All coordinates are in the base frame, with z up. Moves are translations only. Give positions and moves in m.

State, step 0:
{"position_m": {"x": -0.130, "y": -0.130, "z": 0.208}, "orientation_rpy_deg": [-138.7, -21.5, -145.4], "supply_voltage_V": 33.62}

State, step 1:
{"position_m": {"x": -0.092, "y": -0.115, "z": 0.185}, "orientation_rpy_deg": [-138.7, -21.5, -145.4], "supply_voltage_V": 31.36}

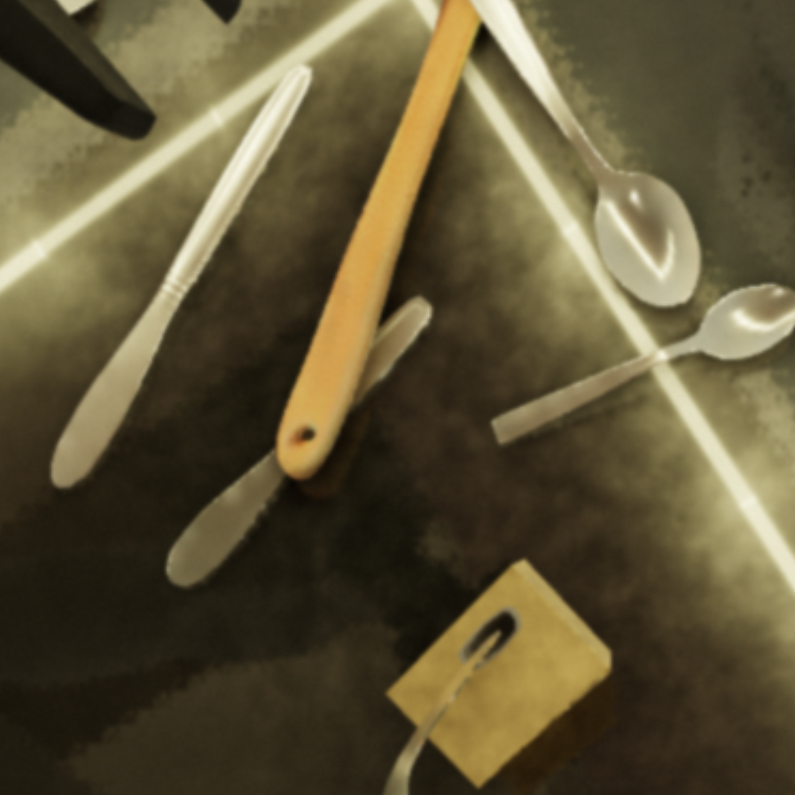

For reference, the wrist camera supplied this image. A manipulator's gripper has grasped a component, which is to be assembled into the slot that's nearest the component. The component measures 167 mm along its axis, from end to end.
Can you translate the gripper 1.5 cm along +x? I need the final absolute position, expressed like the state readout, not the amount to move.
{"x": -0.077, "y": -0.115, "z": 0.185}
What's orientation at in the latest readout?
[-138.7, -21.5, -145.4]
